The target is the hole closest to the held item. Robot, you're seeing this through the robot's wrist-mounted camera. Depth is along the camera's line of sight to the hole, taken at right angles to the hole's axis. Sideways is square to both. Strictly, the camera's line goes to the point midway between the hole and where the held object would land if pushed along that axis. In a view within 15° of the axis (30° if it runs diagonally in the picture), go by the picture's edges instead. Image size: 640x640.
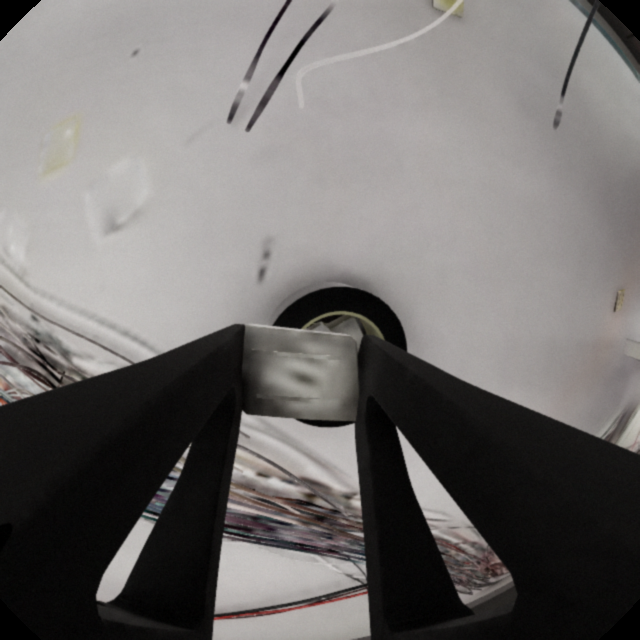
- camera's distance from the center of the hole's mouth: 11.0 cm
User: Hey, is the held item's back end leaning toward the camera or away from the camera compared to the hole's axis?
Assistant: toward
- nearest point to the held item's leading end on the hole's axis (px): x=366, y=402
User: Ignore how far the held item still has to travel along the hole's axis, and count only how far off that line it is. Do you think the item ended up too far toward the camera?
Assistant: Yes
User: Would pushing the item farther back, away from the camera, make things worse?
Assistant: No
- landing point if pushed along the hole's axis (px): x=290, y=336
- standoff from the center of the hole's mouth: 32.1 mm
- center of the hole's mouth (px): x=339, y=363
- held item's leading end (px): x=301, y=369
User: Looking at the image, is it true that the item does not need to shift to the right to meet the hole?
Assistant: No
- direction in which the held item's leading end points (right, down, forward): [-0.09, -0.02, 1.00]
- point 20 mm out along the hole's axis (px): x=354, y=385
